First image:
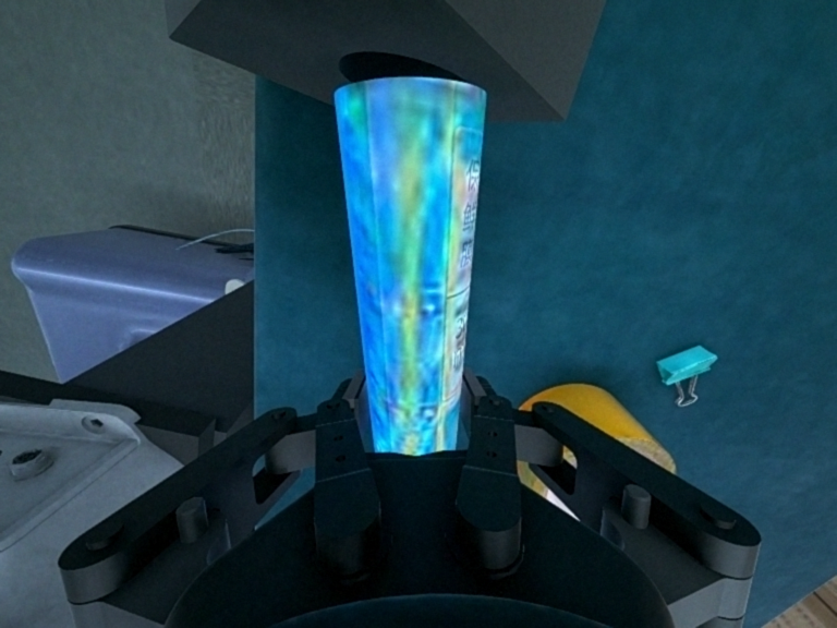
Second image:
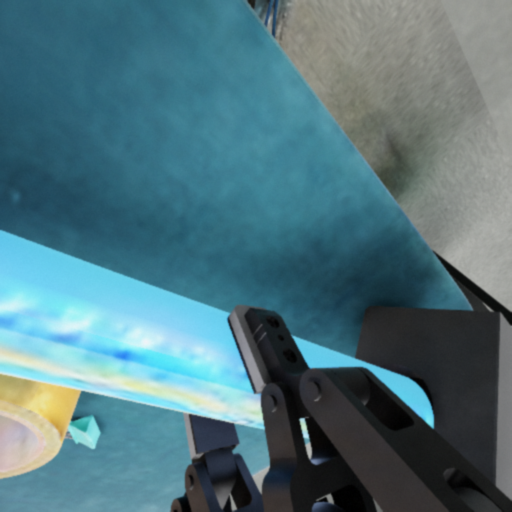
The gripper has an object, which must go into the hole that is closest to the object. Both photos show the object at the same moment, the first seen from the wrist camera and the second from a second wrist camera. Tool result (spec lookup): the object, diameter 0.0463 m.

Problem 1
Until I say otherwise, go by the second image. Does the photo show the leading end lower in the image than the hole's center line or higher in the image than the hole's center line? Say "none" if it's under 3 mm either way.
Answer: lower

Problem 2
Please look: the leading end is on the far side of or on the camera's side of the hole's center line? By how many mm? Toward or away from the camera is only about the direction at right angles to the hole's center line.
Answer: camera's side, 6.8 mm

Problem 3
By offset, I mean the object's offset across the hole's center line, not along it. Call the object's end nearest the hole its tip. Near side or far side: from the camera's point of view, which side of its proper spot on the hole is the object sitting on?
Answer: Near side

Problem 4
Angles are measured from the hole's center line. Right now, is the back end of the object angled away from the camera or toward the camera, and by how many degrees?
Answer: Away from the camera, 10 degrees

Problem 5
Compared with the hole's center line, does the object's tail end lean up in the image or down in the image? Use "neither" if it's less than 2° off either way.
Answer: down

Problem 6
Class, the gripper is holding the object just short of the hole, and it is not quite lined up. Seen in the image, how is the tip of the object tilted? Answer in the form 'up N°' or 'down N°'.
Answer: up 6°
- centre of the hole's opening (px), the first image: (411, 88)
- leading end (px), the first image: (410, 96)
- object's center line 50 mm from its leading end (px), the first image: (412, 254)
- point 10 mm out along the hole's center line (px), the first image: (406, 123)
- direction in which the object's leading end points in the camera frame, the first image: [0.00, -0.89, -0.46]
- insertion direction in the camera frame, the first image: [0.19, -0.90, -0.38]
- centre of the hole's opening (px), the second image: (393, 400)
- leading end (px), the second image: (397, 413)
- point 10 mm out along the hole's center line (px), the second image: (386, 397)
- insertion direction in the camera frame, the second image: [0.72, 0.50, 0.49]
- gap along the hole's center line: 4.4 mm
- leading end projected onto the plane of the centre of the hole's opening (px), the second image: (400, 415)
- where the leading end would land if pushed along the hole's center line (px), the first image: (413, 79)

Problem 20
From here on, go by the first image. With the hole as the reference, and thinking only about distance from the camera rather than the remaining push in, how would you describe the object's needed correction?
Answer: Further from the camera

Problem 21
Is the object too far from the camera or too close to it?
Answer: Too close to the camera, by 9.1 mm.
